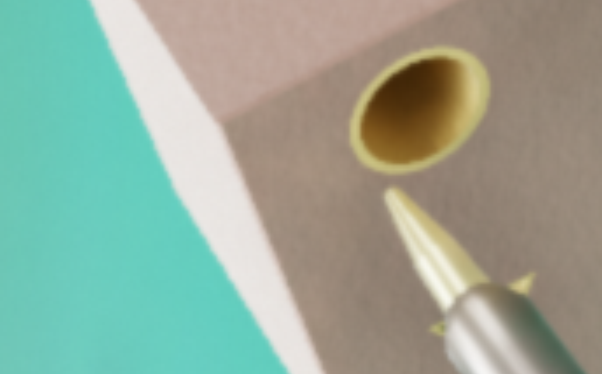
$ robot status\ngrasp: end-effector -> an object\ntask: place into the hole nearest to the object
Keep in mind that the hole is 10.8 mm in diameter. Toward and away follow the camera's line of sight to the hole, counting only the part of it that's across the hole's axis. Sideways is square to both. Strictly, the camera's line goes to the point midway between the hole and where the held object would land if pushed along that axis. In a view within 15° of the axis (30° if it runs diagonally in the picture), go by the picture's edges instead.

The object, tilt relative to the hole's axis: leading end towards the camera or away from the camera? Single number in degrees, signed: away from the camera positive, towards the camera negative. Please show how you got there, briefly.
If it were straight, the object would be seen about 48° from end-on
It's seen about 55° from end-on
Its tail end leans 55 - 48 = 7° away from the camera, so its leading end points towards the camera
Answer: -7

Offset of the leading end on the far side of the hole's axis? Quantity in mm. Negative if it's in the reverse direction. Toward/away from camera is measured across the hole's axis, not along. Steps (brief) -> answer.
Leading end at (388, 190), hole at (420, 111)
Gap along the axis ≈ 3.4 mm
Pushed straight in, it lands at (370, 165)
Its miss has a component of 14.4 px away from the camera
Scale that way ≈ 8.28 px/mm
Offset = 14.4 / 8.28 = 1.7 mm
Answer: +1.7

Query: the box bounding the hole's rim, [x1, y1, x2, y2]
[360, 57, 478, 164]

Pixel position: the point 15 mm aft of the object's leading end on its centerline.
(480, 316)

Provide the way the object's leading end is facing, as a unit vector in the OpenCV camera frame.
[-0.48, -0.69, 0.55]
